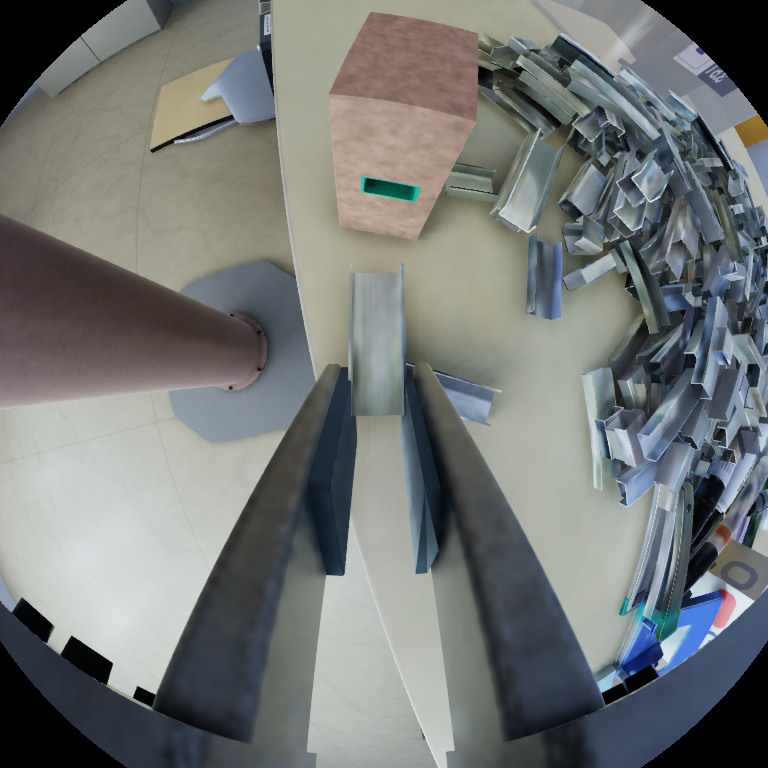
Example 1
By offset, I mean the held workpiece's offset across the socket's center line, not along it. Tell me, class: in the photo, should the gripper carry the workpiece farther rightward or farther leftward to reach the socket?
It should carry it farther leftward.

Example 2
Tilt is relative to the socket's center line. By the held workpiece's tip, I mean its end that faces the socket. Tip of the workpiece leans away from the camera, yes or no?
Yes

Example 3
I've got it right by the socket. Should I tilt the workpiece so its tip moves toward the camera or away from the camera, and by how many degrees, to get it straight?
Tip toward the camera, 7°

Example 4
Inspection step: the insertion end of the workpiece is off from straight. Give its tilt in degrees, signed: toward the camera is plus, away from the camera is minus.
-7°

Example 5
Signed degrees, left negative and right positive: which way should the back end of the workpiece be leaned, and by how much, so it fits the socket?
-10°

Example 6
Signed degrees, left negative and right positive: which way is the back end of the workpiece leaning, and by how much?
+10°

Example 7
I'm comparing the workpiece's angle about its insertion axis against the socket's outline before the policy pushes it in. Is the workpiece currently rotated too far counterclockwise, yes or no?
Yes.
